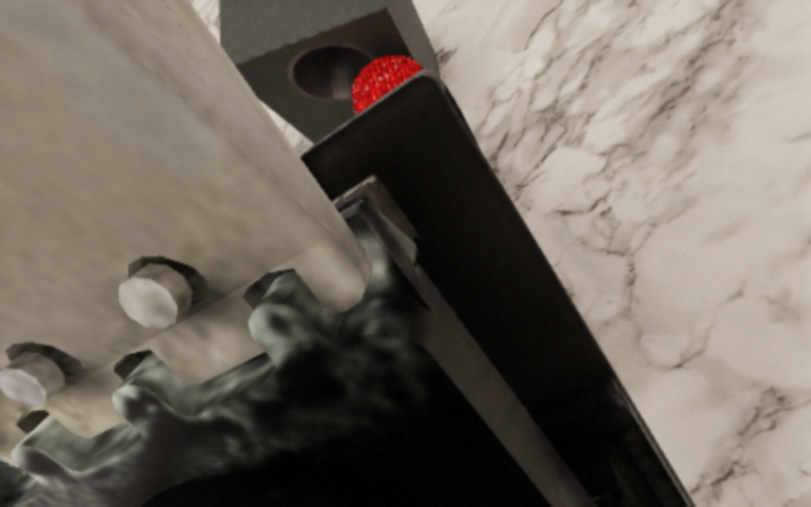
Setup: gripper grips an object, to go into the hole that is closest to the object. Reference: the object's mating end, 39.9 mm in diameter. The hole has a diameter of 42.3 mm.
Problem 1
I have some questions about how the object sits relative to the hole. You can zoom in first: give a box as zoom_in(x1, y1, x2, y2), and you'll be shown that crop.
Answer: zoom_in(240, 0, 560, 320)
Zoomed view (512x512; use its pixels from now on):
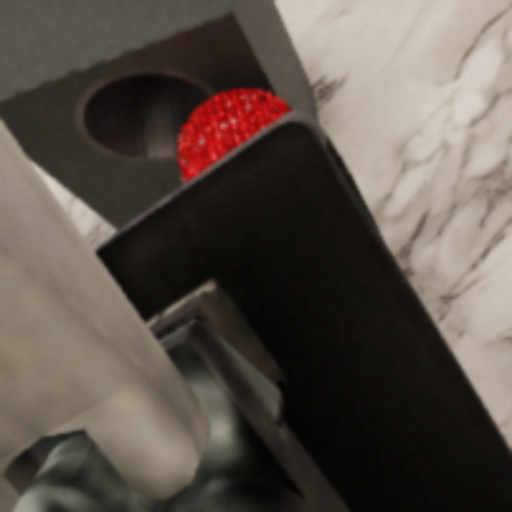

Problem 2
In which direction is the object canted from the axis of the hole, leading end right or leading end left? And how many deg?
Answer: 5 degrees left

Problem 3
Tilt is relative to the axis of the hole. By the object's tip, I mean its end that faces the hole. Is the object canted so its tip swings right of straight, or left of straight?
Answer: Left

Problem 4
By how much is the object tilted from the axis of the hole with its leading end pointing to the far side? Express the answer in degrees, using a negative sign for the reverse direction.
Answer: +18

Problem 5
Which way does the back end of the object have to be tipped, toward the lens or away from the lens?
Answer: Away from the lens

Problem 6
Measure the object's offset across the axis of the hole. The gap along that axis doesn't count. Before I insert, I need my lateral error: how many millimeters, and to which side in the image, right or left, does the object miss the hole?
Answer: 26.7 mm, right

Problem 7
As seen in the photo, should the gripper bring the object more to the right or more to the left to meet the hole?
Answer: It should bring it more to the left.
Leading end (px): (238, 140)
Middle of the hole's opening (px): (151, 119)
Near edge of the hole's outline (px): (141, 74)
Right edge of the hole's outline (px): (216, 113)
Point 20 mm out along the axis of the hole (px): (156, 175)
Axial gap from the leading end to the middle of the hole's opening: 11.9 mm
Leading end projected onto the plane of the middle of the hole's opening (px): (233, 108)
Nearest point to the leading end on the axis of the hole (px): (154, 152)
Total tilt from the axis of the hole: 18 degrees
